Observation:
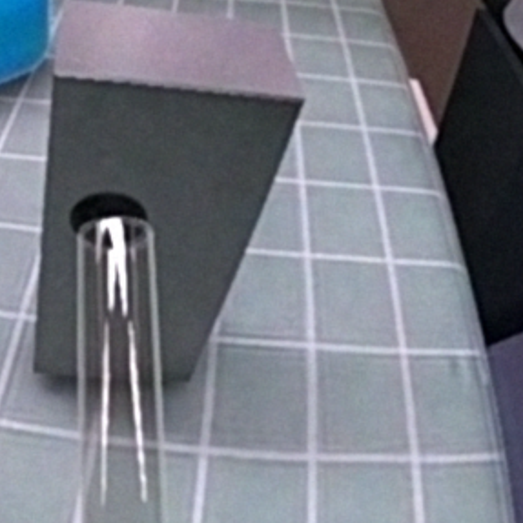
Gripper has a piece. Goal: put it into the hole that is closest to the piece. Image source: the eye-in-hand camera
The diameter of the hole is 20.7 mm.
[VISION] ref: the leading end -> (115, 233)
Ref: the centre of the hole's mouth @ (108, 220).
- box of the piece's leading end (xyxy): [77, 216, 153, 249]
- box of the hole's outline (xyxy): [69, 192, 147, 245]
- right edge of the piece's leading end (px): (153, 233)
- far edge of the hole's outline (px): (108, 245)
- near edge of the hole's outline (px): (108, 192)
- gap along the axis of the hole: 4.7 mm
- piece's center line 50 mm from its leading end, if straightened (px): (116, 408)
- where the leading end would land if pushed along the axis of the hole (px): (115, 220)
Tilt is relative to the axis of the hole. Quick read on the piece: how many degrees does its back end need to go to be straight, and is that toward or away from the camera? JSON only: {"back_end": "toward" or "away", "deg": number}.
{"back_end": "toward", "deg": 15.8}
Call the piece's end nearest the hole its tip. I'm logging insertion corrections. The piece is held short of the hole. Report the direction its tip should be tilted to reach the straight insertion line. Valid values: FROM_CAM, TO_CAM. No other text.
FROM_CAM
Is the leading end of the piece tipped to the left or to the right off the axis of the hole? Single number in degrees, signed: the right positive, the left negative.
-1.2
